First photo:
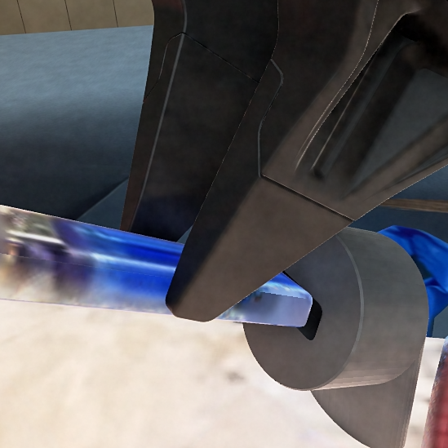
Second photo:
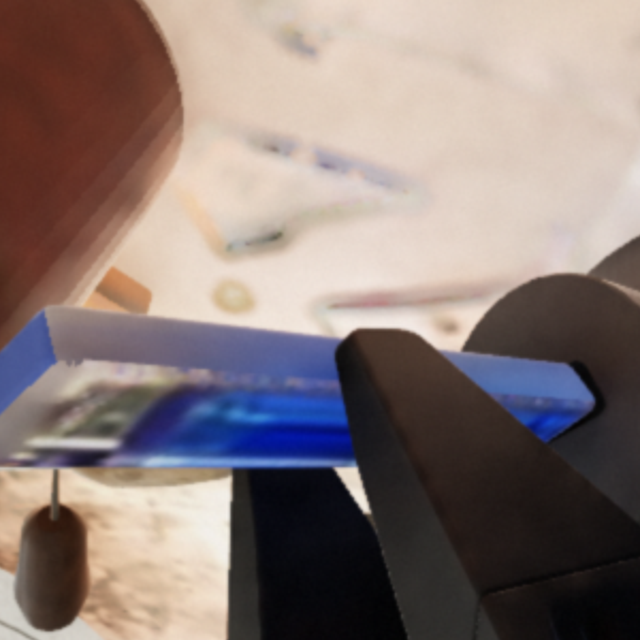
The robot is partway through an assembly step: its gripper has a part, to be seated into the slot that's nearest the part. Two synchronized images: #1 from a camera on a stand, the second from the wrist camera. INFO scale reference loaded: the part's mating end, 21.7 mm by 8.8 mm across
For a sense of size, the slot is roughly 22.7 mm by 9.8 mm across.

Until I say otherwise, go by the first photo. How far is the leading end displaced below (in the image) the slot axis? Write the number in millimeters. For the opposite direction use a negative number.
-2
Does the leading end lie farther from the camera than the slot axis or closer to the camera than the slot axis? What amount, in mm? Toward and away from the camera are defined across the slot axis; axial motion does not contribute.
0 mm
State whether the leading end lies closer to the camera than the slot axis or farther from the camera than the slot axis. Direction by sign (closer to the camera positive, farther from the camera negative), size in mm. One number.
0
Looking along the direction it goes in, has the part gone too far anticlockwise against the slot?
Yes
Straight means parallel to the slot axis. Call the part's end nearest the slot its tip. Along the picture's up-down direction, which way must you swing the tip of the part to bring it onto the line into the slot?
Upward
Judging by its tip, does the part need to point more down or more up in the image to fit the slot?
up
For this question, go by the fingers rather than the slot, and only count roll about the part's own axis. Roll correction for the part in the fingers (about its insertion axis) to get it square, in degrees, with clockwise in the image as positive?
2°
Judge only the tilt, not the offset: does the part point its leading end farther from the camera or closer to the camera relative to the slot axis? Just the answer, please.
Farther
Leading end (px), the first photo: (287, 293)
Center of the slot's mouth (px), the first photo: (292, 301)
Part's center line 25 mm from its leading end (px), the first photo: (217, 282)
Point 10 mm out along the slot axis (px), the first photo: (265, 299)
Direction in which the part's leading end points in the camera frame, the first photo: [0.76, 0.24, 0.61]
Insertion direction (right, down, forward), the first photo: [0.80, 0.17, 0.57]
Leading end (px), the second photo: (541, 417)
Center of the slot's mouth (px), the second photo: (541, 413)
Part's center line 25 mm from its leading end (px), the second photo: (417, 410)
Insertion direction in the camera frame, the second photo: [0.82, 0.20, 0.53]
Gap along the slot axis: 2 mm
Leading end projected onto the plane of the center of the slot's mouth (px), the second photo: (550, 419)
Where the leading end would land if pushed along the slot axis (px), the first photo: (292, 293)
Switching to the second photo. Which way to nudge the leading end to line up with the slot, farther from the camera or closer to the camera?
Farther
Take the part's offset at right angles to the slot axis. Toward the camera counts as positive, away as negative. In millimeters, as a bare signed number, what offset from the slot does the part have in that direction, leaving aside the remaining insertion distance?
2
